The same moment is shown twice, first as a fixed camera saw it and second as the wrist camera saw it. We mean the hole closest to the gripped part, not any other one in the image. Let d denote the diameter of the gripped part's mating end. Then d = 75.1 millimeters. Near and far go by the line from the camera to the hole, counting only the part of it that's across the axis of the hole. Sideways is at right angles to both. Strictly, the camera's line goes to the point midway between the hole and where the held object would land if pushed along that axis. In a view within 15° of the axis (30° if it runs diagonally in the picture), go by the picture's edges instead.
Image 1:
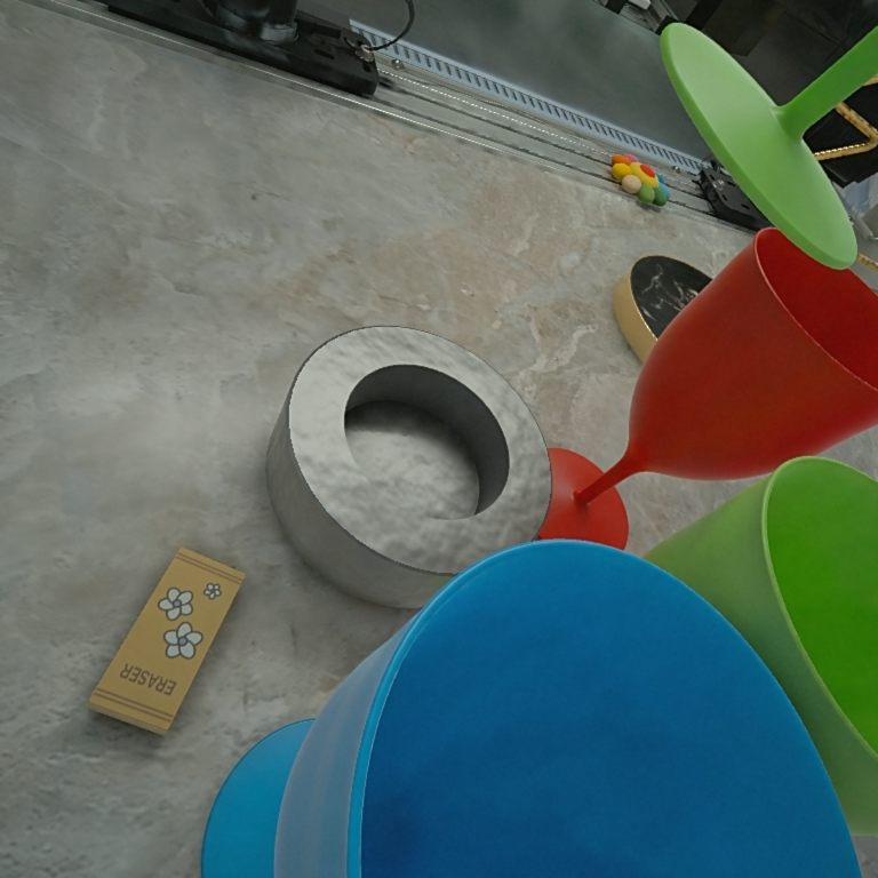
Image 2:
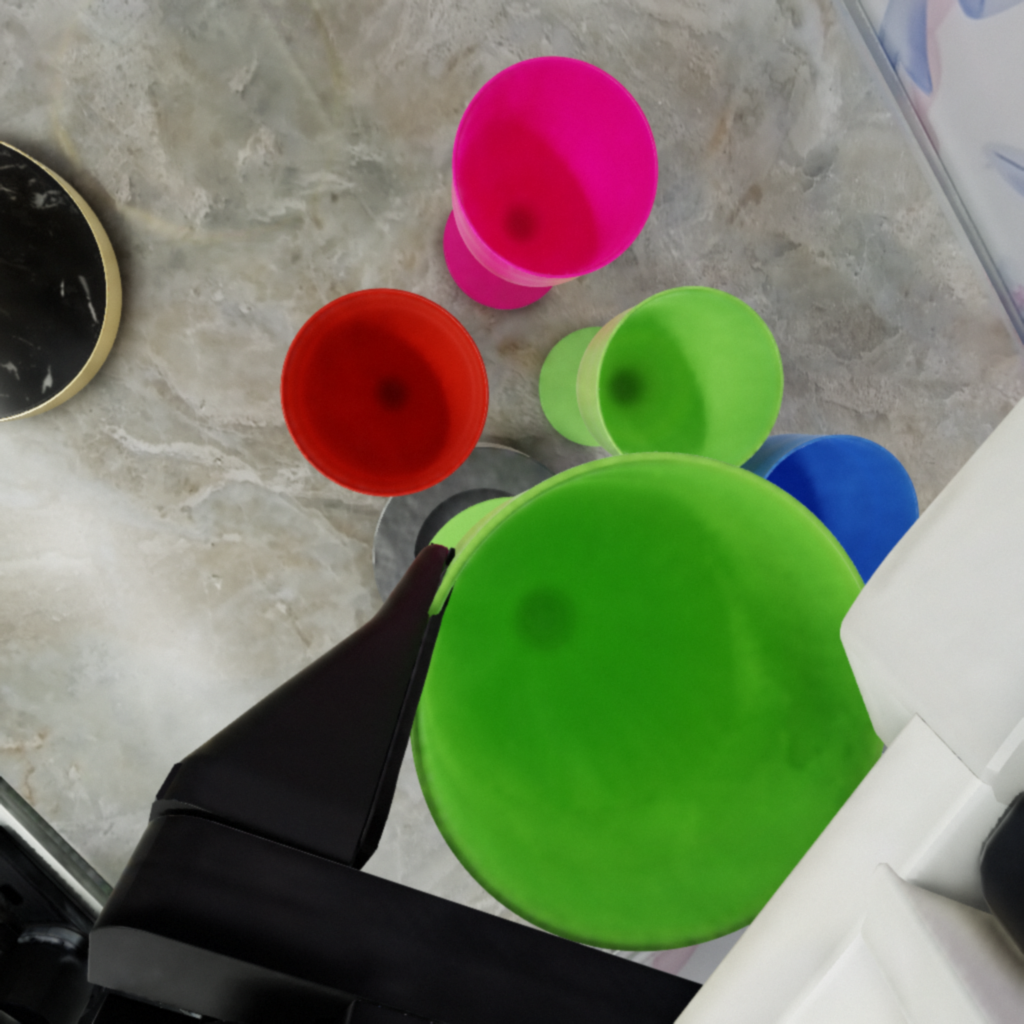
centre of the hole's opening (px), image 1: (431, 436)
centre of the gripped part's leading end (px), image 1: (759, 147)
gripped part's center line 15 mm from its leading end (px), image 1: (819, 98)
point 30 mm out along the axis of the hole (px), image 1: (461, 399)
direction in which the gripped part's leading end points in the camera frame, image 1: [-0.55, 0.41, 0.73]
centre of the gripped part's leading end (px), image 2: (513, 595)
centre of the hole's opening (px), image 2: (483, 556)
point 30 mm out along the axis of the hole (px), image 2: (488, 568)
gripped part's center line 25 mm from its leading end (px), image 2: (523, 602)
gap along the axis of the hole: 159.2 mm
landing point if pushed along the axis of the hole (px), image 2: (476, 522)
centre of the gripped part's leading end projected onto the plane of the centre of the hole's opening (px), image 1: (471, 455)
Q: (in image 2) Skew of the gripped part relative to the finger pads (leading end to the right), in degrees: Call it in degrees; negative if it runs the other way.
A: 0
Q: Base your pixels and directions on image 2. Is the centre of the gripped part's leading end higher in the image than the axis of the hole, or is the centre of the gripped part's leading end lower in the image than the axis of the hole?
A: higher
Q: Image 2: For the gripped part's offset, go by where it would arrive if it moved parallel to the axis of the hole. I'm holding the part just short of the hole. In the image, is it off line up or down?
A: up
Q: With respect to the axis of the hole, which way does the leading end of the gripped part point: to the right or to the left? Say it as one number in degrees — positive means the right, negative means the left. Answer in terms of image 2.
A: -1
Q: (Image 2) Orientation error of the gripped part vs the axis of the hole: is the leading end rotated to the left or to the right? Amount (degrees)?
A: 1 degree left
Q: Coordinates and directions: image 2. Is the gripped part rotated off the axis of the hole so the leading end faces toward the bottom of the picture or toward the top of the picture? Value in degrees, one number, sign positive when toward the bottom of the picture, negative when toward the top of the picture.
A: 9
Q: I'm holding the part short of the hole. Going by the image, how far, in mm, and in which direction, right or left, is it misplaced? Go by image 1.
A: 19.2 mm, right
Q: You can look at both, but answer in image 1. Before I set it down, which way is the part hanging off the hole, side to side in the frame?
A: Right
